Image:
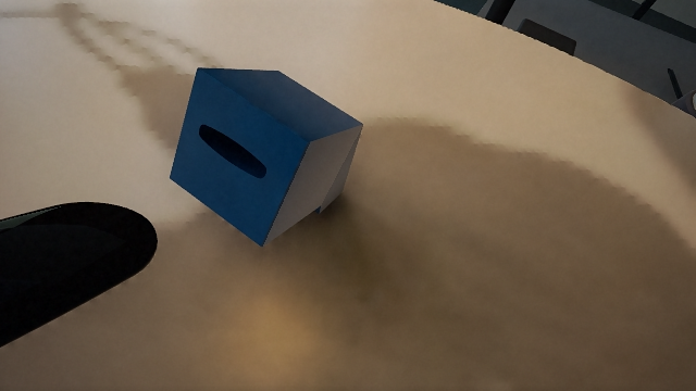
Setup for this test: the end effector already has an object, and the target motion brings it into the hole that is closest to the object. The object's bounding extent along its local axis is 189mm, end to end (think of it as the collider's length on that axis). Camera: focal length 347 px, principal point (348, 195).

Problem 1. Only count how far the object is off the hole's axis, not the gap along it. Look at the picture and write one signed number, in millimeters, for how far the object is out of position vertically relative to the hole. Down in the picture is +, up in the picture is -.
+8.2 mm
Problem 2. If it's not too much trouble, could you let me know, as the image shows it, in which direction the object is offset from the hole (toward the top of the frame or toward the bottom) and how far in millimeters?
Toward the bottom of the frame, 8.2 mm
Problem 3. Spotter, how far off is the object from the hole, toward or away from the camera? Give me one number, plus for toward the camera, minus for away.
-2.1 mm
